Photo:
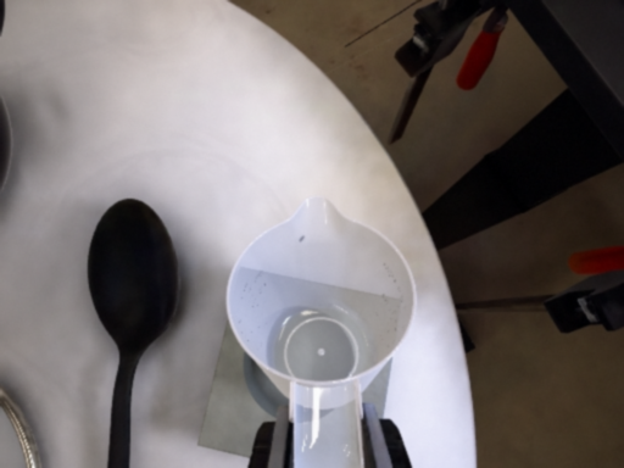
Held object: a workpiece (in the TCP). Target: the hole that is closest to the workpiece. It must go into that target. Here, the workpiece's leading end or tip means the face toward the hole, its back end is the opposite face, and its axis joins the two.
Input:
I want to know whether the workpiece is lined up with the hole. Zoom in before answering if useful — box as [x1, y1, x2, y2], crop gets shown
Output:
[160, 148, 480, 468]
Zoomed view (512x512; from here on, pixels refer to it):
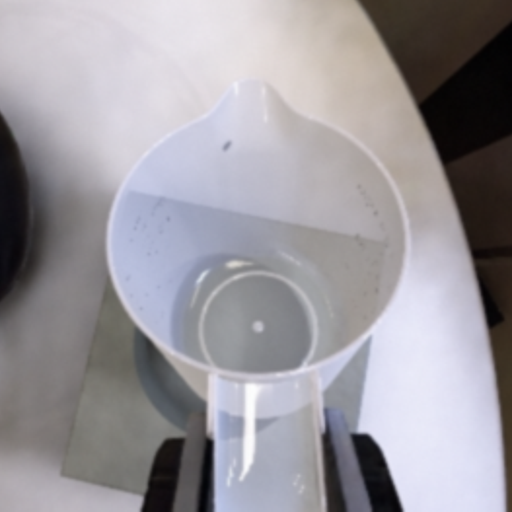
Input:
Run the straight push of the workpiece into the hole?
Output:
No. Tilt the workpiece's back end 26° toward the bottom of the picture, pivoting on its leading end. Shift the workpiece 15.4 mm to the left and 8.7 mm toward the bottom of the picture. Then slide it straight in.
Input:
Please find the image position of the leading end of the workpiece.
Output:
[258, 327]
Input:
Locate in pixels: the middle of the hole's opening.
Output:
[221, 343]
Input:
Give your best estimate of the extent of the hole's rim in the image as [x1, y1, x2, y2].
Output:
[133, 254, 310, 439]
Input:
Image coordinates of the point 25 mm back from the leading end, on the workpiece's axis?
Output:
[257, 303]
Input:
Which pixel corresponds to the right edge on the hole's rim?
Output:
[311, 343]
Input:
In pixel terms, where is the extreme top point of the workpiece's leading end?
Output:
[257, 254]
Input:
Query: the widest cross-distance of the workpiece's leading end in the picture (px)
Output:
159 px
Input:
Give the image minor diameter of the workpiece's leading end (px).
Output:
157 px
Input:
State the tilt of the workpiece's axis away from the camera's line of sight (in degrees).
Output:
19°
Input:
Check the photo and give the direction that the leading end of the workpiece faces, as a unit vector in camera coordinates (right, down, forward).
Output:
[0.02, 0.61, 0.79]
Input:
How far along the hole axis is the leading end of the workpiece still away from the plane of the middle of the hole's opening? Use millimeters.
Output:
Hard to tell from nearly end-on: about 12 to 38 mm. A side view would help.
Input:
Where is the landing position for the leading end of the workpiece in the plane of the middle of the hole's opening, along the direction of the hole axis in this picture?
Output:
[258, 322]
